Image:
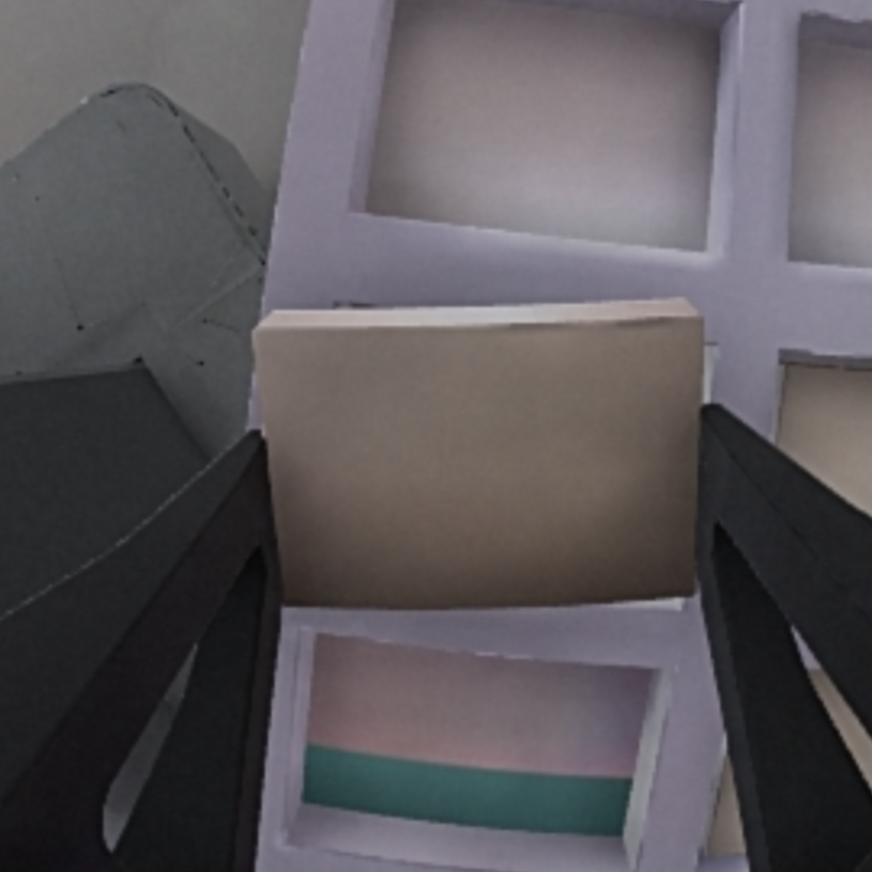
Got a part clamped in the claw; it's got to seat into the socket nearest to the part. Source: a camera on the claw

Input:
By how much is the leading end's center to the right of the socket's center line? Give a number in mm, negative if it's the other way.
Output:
-3.9
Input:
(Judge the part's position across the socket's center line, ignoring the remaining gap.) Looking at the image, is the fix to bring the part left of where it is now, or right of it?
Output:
The fix is to bring it right.
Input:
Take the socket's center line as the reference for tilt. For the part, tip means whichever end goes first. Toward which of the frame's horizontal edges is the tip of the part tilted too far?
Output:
Toward the top edge
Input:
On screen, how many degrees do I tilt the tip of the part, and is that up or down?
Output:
13.1°, down
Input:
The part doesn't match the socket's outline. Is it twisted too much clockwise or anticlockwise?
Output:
anticlockwise
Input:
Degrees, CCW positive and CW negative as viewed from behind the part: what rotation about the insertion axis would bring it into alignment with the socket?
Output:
-8.6°
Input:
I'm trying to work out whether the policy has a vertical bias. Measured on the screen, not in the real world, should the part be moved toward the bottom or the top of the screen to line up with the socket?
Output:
Bottom
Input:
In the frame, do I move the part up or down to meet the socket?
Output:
down
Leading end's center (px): (483, 447)
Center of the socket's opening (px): (511, 464)
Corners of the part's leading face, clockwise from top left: (271, 309), (687, 297), (682, 562), (296, 572)
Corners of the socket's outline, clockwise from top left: (336, 301), (718, 344), (683, 611), (305, 570)
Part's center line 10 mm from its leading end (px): (482, 477)
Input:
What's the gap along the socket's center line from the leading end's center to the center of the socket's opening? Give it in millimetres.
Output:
Hard to tell from nearly end-on: about 7 to 21 mm. A look from the side would settle it.
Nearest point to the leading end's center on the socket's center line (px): (513, 484)
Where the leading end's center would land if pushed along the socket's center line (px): (484, 432)
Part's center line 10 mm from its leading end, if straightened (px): (482, 459)
